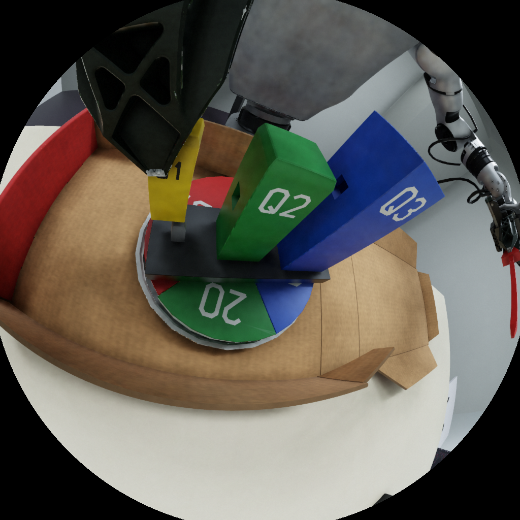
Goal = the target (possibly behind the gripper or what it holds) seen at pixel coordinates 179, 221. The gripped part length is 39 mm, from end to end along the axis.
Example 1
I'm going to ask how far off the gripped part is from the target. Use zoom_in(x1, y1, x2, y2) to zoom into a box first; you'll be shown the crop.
zoom_in(140, 150, 240, 250)
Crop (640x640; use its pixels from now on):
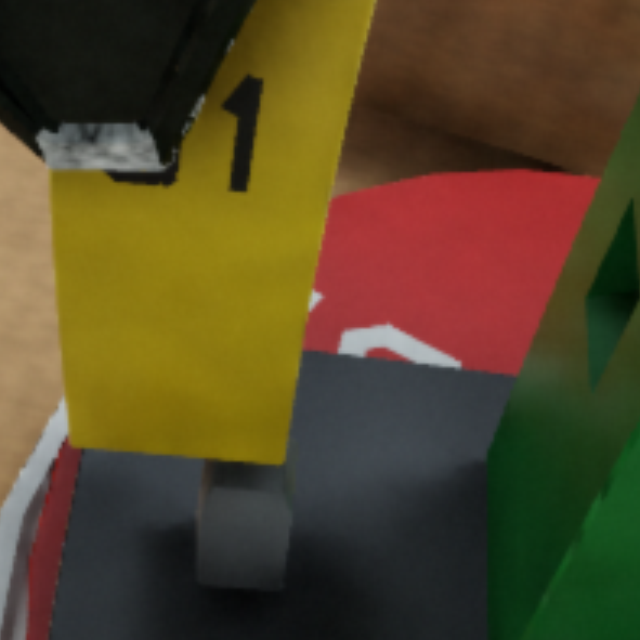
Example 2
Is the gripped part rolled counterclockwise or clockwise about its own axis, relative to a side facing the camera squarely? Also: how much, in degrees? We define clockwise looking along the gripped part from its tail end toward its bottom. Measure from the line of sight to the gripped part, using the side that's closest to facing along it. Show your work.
Across its bottom, its midline runs from [89, 361] to [294, 380]
Square to the camera, that would run from [88, 371] to [294, 370]
So it's rolled about 7° clockwise
Answer: 7° clockwise
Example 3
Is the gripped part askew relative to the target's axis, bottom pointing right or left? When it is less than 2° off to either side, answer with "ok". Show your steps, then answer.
Bottom at [191, 370]
20 mm back along its center line: [208, 141]
If it were straight, that would be at [205, 139]
The difference has a component of 2.8 px right
At about 18.38 px/mm, that's 2.8 / 18.38 = 0.2 mm
Its tail end leans asin(0.2 / 20) = 1° that way, so its bottom points left
Answer: ok
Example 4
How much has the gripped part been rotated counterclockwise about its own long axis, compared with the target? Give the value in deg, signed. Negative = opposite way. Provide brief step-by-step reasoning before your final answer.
Across its bottom, its midline runs from [89, 361] to [294, 380]
Matched to the target, that would run from [89, 361] to [294, 380]
So it's rolled about 0°
Answer: 0
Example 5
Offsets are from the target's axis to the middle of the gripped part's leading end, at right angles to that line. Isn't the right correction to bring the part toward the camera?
Yes
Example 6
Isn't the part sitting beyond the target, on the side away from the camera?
Yes
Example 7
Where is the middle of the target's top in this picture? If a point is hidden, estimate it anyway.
[250, 459]
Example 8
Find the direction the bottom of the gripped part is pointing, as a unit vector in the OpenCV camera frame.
[-0.41, 0.38, 0.83]
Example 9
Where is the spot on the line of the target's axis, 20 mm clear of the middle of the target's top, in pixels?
[273, 248]
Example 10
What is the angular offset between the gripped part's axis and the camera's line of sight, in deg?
38
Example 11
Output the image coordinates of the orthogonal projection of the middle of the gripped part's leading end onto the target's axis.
[252, 428]
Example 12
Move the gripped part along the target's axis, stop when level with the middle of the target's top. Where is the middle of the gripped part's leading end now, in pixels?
[190, 401]
